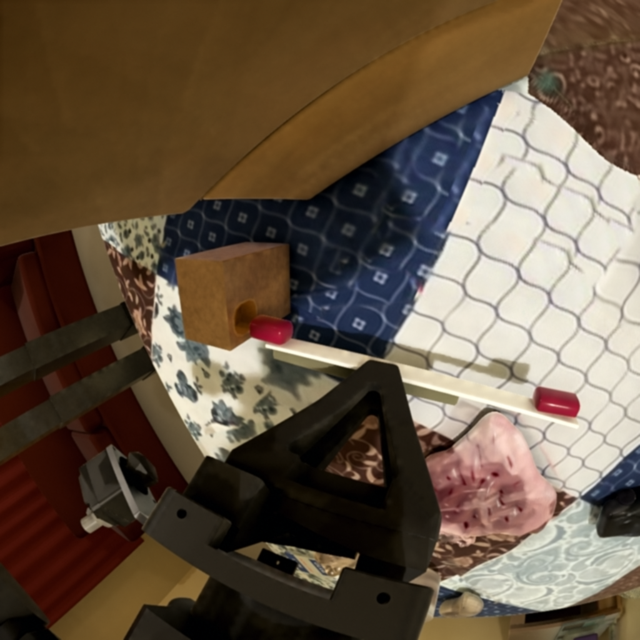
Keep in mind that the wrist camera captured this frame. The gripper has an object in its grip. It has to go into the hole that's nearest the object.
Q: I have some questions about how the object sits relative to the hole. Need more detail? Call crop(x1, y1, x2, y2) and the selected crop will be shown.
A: crop(210, 250, 350, 390)
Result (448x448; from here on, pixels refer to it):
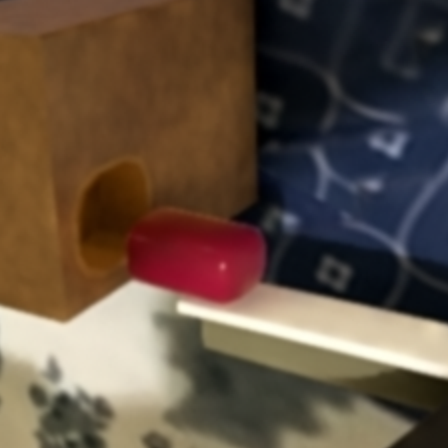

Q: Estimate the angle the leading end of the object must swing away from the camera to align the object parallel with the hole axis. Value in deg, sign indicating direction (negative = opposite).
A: +1

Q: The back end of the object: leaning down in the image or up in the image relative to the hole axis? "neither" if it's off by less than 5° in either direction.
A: neither

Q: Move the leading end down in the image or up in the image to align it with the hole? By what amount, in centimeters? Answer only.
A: up, 0.32 cm

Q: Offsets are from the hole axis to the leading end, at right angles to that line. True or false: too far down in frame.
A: True

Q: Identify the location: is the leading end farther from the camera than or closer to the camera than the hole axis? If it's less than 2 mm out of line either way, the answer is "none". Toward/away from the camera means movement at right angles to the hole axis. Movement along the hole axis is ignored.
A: farther

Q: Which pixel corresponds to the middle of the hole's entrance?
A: [114, 216]

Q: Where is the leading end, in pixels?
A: [144, 241]

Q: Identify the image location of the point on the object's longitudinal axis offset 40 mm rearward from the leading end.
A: [364, 299]

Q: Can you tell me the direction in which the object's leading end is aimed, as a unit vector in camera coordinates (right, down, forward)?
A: [-0.91, -0.21, 0.36]

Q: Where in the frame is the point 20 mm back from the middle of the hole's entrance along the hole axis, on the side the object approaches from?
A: [217, 235]

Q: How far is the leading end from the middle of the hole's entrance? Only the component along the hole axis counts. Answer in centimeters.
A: 0.41 cm

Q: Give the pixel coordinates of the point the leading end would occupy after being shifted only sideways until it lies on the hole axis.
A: [134, 219]

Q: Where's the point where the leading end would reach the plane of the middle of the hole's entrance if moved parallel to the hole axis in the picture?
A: [125, 237]
